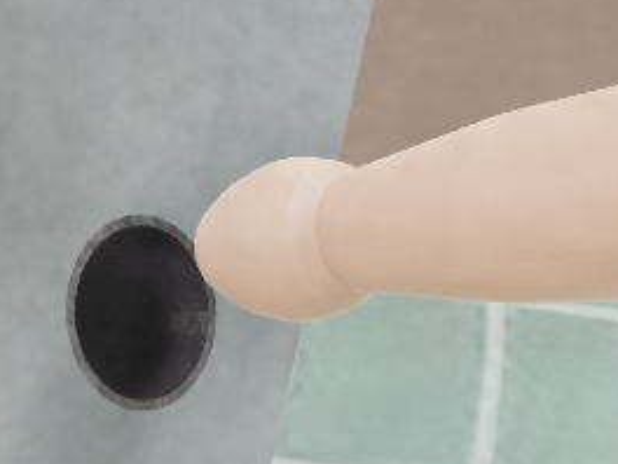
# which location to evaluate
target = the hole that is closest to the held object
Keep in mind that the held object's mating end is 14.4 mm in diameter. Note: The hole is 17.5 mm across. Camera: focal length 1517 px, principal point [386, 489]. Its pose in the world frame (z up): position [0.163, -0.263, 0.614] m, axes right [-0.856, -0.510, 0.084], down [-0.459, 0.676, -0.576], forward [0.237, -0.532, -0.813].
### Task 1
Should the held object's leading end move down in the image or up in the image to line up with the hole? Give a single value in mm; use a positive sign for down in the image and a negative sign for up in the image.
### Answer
5.8
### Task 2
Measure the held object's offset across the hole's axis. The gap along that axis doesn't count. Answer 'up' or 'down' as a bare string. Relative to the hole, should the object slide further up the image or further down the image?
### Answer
down
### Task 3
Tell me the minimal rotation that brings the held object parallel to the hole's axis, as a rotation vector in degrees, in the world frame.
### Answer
[0, -5, 1]
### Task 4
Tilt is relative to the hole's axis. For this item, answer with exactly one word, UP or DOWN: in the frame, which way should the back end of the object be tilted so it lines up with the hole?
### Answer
DOWN
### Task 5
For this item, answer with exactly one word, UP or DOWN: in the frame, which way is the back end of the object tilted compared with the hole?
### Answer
UP
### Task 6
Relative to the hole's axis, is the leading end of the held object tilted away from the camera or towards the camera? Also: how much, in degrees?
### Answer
4° away
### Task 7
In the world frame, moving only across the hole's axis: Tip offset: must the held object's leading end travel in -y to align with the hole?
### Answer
No
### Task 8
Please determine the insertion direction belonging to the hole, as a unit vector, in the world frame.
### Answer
[0.84, -0.01, -0.54]
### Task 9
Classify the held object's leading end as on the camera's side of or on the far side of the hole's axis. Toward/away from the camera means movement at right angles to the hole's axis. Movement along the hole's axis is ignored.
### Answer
Camera's side
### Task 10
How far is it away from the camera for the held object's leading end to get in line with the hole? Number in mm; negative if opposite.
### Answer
1.3
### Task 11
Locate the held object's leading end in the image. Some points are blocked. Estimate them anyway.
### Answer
[222, 251]
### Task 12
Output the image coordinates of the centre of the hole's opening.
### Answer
[144, 313]
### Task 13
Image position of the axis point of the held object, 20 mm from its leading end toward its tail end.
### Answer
[372, 230]
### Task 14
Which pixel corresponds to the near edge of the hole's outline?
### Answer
[74, 315]
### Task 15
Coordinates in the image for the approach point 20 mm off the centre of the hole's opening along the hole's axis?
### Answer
[287, 313]
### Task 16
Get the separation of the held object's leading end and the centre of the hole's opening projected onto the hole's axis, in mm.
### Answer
12.9
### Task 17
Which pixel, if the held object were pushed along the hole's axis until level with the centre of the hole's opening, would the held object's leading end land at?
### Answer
[132, 255]
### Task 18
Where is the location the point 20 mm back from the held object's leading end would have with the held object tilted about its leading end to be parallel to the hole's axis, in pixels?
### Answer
[383, 246]
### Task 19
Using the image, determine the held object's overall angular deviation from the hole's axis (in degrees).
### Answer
5
